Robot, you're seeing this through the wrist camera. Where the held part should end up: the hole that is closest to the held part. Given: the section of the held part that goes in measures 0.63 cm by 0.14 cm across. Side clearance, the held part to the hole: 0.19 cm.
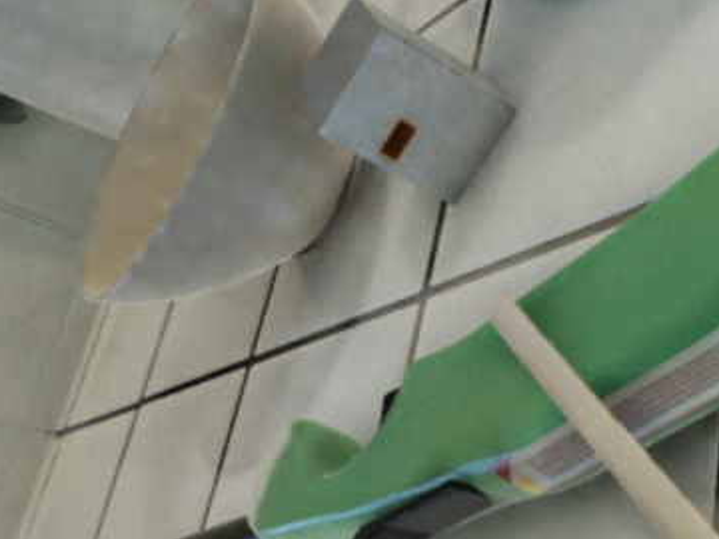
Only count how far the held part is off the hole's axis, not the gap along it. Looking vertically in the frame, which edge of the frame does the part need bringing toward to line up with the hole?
The top edge

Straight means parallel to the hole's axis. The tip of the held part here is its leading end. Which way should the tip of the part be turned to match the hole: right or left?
Right

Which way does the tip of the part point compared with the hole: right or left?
Left

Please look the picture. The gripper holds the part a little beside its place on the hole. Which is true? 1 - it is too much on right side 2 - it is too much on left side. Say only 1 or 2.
2

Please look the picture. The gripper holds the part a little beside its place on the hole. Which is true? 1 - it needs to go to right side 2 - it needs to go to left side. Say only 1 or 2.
1
